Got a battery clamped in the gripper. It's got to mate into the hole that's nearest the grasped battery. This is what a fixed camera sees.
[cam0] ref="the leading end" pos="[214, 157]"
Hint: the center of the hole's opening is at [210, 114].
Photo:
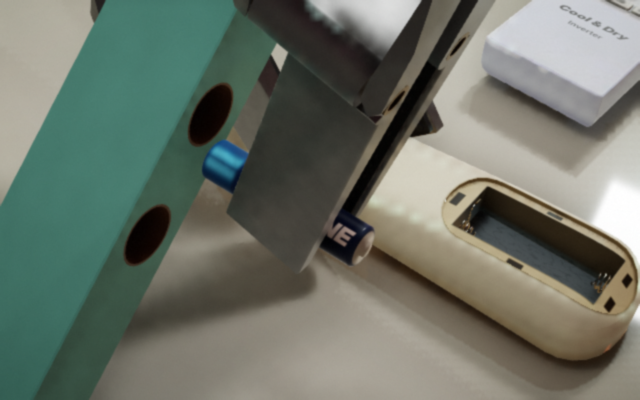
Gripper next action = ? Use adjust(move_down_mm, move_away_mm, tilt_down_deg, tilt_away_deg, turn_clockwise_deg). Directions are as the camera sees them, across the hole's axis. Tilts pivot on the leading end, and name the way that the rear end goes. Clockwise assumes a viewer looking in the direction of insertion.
adjust(-8.5, 3.7, -1, 0, 0)
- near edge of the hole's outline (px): [197, 106]
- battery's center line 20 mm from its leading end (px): [281, 198]
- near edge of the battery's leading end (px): [205, 153]
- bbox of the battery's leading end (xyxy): [200, 138, 228, 176]
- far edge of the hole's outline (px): [224, 122]
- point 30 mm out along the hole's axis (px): [310, 171]
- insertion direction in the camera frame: [-0.81, -0.46, 0.36]
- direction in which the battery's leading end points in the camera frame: [-0.80, -0.48, 0.36]
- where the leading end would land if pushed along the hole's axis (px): [186, 142]
